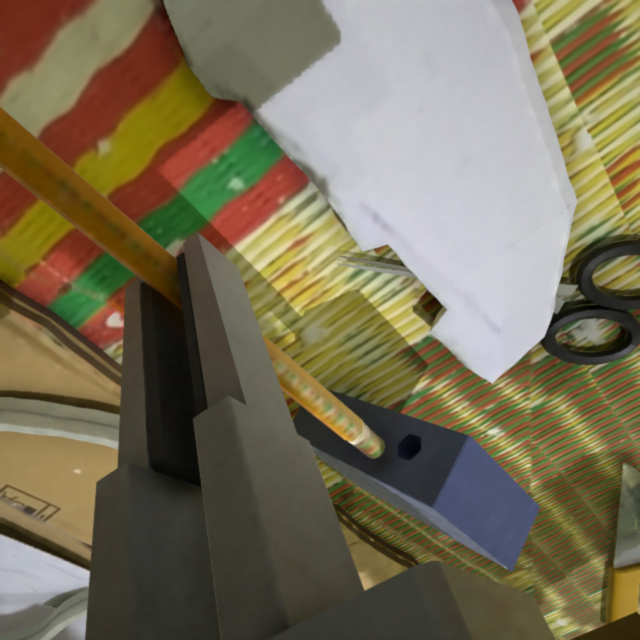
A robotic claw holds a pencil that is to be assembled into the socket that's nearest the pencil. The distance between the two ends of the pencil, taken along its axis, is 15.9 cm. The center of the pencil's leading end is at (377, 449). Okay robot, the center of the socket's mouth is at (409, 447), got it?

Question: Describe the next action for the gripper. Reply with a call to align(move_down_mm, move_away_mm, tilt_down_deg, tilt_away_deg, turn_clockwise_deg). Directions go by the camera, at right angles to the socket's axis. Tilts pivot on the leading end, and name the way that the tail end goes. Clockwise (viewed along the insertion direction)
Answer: align(-7.0, -6.4, 0, 6, 0)
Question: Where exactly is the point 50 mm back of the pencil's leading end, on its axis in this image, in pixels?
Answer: (276, 366)
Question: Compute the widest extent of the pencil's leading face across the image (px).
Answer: 22 px
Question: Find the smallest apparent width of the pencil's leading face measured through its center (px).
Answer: 17 px
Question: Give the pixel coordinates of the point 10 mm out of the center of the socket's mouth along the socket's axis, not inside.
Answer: (391, 430)
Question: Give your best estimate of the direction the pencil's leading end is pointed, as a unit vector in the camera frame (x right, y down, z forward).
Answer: [0.58, 0.57, 0.58]
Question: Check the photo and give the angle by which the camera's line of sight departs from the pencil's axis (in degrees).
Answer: 40°
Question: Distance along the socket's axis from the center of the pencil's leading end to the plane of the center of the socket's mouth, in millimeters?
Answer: 3.5 mm
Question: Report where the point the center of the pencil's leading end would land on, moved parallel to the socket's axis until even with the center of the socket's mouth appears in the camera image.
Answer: (383, 454)
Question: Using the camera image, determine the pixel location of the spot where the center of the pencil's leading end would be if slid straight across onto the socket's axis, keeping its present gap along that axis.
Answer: (403, 441)
